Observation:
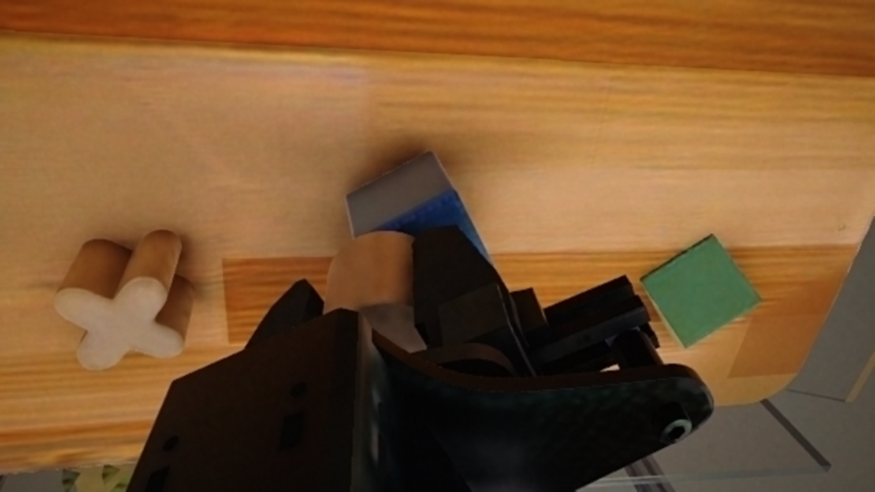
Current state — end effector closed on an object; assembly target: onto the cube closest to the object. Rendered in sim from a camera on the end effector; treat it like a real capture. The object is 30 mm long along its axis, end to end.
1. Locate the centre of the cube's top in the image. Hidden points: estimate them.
[430, 263]
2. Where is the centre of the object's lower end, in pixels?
[386, 280]
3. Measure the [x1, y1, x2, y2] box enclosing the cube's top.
[351, 190, 502, 328]
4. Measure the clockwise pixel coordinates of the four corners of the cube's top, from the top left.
[351, 246], [455, 190], [502, 279], [407, 328]
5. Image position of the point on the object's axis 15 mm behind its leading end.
[386, 315]
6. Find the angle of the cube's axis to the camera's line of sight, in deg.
34
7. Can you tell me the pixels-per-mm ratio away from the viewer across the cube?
3.2
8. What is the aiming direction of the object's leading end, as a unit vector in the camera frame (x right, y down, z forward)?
[-0.08, -0.50, 0.86]
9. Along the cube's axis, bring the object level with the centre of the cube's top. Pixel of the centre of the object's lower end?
[384, 275]
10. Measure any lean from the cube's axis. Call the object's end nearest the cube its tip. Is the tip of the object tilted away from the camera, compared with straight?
Yes
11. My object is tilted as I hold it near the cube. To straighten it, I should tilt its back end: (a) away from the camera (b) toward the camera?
a
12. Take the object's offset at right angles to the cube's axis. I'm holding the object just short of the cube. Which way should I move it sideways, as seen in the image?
Right.
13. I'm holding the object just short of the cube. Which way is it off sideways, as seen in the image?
Left.
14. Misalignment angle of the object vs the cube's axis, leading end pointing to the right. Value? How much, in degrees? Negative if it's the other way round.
7
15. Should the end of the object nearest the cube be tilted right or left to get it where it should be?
left
